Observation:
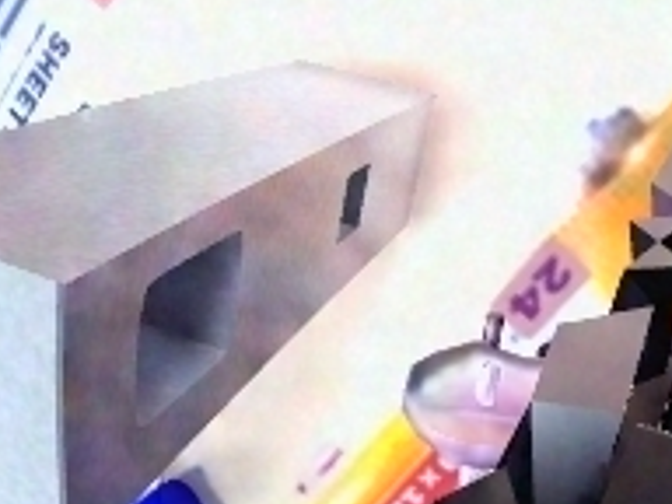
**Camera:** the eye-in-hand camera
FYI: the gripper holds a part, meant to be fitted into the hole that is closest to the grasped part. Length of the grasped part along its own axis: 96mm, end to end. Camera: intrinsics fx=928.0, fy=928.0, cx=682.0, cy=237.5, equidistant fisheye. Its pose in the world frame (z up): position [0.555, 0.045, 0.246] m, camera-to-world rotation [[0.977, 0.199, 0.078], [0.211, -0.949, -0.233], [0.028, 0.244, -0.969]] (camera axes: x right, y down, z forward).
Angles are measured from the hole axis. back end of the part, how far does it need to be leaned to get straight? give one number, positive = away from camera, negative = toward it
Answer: -7°
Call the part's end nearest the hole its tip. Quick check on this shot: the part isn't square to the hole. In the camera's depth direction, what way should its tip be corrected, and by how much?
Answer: Away from the camera, 7°
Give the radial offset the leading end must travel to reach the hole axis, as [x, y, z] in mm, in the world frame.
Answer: [0.2, 2.7, 5.7]
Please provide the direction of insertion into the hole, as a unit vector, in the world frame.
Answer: [-1.00, 0.06, 0.00]
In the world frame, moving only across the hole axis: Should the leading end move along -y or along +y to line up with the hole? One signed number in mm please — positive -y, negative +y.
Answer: -2.7
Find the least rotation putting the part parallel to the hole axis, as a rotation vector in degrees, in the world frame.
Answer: [0, -7, 0]
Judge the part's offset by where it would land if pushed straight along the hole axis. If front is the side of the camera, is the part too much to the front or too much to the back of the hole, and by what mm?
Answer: Too much to the back, 6.3 mm.
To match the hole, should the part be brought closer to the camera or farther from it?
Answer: Closer
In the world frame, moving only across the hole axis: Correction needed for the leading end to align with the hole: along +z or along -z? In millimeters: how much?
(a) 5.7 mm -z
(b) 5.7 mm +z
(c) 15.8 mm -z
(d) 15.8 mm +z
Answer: b
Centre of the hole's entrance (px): [192, 323]
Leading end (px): [406, 386]
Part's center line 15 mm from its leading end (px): [510, 408]
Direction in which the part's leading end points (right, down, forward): [-0.95, -0.21, -0.21]
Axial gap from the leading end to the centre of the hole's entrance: 30.9 mm
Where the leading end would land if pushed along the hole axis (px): [207, 327]
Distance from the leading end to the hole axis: 6.3 mm
